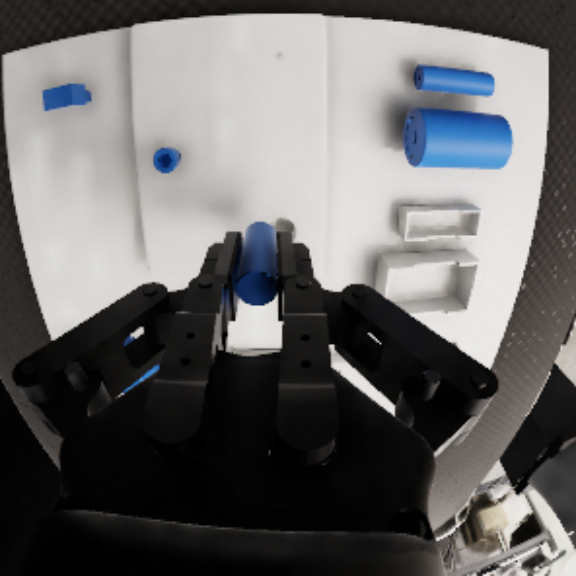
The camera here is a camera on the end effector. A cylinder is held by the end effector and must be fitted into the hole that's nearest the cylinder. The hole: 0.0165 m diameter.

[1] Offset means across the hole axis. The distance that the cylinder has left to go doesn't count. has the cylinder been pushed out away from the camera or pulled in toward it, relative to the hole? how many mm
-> pulled in toward the camera, 4.9 mm
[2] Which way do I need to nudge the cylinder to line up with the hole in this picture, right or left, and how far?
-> Right, 10.9 mm
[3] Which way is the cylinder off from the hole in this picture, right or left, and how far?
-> Left, 10.9 mm
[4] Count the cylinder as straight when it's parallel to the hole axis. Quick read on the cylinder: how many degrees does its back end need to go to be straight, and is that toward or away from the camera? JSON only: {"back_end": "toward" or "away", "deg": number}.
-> {"back_end": "toward", "deg": 3}
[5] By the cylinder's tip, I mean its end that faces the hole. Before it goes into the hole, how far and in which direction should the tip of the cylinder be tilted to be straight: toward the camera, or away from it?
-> 3° away from the camera
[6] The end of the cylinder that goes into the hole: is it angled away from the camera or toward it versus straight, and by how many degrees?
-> Toward the camera, 3°
